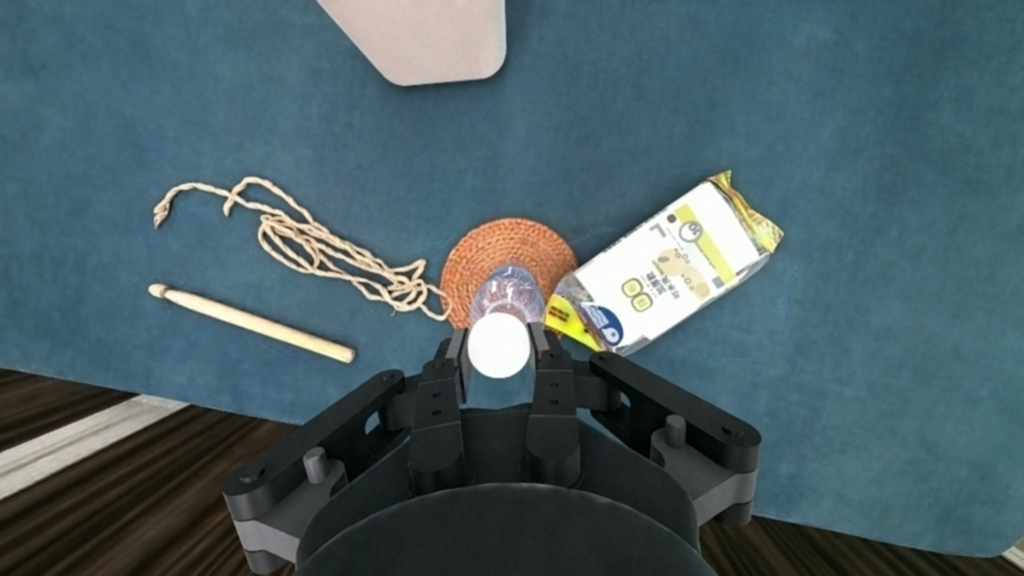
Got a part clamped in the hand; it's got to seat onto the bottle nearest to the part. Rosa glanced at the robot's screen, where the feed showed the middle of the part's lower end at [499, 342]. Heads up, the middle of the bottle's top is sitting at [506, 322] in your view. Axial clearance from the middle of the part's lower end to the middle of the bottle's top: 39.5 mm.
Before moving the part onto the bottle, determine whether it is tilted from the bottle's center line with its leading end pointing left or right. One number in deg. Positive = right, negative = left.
-3
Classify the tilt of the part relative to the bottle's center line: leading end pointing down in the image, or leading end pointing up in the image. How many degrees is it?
Down, 2°
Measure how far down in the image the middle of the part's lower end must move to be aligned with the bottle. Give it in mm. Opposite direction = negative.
-1
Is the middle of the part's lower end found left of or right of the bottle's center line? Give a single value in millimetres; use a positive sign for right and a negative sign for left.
-3
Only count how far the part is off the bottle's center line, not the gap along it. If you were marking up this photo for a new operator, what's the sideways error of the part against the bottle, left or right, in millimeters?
Left, 3 mm
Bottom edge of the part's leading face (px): [499, 371]
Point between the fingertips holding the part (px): [499, 347]
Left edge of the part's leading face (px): [468, 342]
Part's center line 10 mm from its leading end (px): [498, 347]
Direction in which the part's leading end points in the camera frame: [-0.03, -0.10, 0.99]
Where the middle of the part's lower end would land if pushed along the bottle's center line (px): [502, 323]
